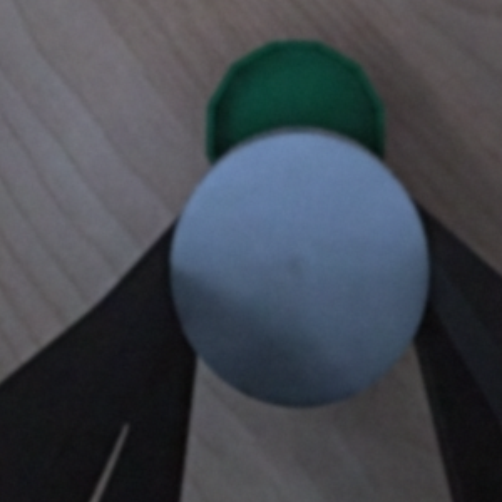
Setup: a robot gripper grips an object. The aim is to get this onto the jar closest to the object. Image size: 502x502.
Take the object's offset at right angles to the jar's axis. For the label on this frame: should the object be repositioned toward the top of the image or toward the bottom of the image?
Top
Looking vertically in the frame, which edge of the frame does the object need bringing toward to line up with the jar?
The top edge
